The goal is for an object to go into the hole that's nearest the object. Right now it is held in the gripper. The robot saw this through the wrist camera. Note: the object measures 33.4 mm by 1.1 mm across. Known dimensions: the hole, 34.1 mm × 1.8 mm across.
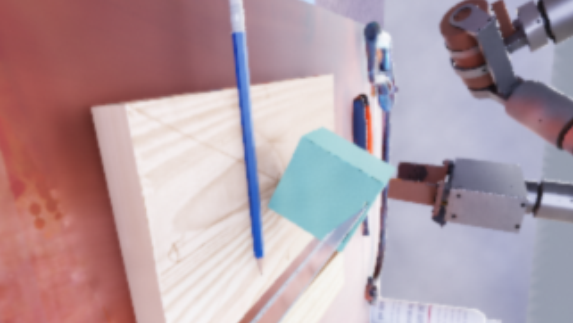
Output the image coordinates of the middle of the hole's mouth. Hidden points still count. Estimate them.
(354, 222)
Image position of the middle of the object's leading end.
(347, 220)
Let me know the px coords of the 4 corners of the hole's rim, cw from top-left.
(366, 200), (368, 201), (343, 242), (340, 241)
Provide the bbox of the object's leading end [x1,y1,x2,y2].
[328, 205, 367, 233]
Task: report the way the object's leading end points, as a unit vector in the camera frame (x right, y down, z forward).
[0.41, -0.34, 0.84]
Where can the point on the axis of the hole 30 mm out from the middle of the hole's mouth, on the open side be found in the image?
(342, 238)
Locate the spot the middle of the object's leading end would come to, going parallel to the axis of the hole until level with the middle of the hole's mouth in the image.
(348, 218)
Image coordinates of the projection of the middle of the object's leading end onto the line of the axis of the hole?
(353, 224)
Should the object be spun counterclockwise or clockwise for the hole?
Counterclockwise
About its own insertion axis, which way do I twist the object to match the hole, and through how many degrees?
Counterclockwise, through 21.7 degrees.
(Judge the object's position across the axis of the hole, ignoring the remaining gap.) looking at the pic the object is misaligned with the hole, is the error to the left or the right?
to the left
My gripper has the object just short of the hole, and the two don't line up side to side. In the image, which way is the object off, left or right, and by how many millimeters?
Left, 4 mm
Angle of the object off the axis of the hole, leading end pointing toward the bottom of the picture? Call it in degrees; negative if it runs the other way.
0.6
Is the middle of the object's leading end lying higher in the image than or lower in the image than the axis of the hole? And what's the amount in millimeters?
2 mm higher
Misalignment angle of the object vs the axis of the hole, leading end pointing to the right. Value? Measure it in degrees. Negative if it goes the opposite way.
0.0
